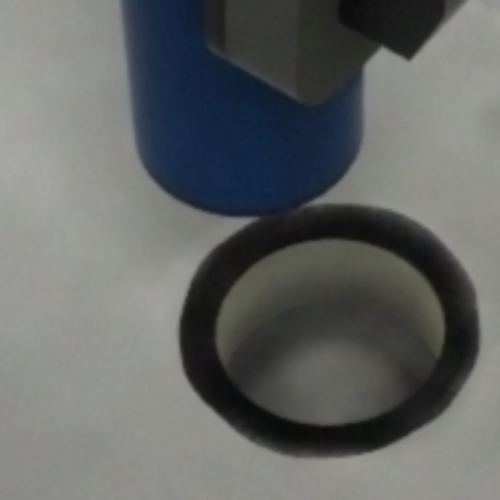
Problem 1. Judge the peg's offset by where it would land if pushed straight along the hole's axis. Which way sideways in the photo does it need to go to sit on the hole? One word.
right
